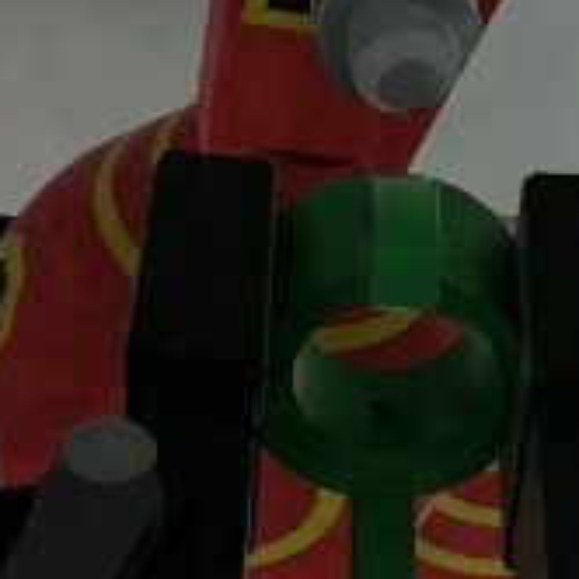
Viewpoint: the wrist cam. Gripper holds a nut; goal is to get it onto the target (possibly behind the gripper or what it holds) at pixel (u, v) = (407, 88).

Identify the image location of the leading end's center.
[383, 284]
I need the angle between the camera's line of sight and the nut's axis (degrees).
36
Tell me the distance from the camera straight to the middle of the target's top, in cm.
17.9 cm
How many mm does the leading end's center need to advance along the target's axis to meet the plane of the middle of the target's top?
11 mm
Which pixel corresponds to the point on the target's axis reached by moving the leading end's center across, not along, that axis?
[422, 201]
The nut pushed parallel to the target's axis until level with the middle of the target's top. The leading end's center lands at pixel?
[369, 171]
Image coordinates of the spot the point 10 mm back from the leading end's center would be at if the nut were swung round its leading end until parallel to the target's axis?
[397, 399]
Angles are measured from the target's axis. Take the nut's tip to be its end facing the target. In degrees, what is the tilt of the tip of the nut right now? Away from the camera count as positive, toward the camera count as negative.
+9°
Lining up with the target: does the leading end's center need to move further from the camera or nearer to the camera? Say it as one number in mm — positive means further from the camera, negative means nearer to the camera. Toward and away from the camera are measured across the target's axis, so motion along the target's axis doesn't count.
-7
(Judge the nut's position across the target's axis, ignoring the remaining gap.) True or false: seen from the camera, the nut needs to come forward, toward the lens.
True
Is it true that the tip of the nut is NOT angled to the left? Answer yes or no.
yes
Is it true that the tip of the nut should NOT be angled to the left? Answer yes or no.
no
